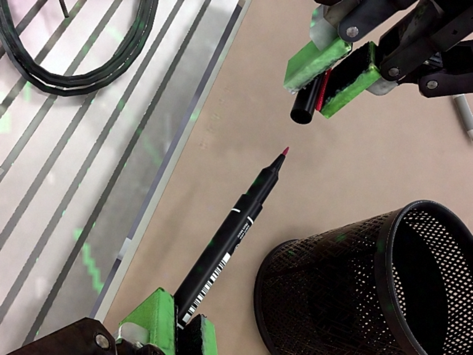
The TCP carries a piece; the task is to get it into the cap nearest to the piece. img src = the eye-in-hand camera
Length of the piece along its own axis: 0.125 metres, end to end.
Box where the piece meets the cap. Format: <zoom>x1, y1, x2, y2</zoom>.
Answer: <zoom>220, 60, 380, 220</zoom>
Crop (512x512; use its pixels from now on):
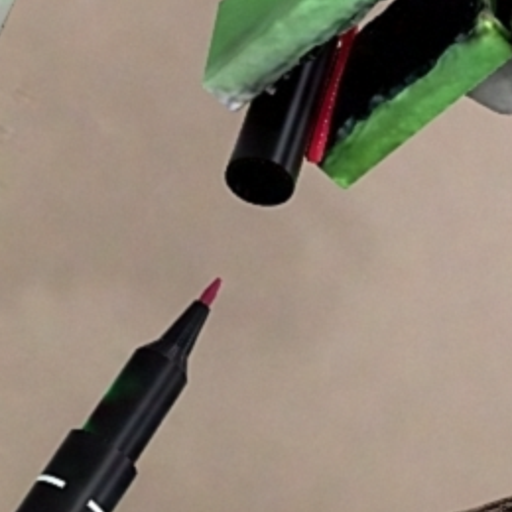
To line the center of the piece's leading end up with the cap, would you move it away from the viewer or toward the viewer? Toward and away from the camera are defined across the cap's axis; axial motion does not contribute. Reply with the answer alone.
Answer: away
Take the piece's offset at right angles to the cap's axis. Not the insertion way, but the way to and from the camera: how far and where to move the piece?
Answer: 5.7 mm farther from the camera
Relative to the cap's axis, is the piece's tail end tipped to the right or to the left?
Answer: left
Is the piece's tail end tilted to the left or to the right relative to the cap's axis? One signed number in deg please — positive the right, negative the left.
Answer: -14
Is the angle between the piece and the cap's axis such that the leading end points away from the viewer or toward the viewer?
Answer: toward
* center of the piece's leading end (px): [220, 278]
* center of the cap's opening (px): [259, 182]
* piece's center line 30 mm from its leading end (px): [107, 447]
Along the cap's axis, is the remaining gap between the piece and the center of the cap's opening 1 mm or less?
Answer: no
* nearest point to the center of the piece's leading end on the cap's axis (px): [218, 303]
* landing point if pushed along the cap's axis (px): [261, 155]
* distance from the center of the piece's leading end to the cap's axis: 5.8 mm
